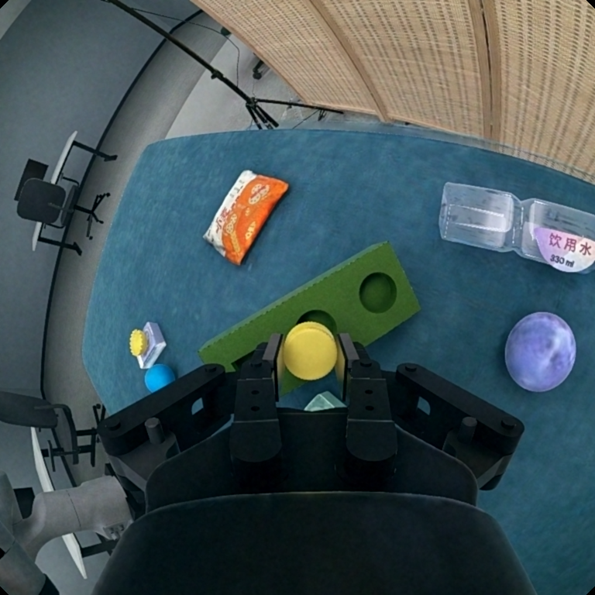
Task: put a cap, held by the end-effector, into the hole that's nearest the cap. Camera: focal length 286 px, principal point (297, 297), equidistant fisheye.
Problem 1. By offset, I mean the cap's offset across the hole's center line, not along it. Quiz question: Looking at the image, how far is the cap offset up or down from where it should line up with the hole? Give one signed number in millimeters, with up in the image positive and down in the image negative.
-2.4 mm
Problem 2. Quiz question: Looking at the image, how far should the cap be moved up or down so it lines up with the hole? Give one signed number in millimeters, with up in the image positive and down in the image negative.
+2.4 mm
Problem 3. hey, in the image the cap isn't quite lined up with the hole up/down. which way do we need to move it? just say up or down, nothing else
up
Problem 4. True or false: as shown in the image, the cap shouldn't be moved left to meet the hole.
True
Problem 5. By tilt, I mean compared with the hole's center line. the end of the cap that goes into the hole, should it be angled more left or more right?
left
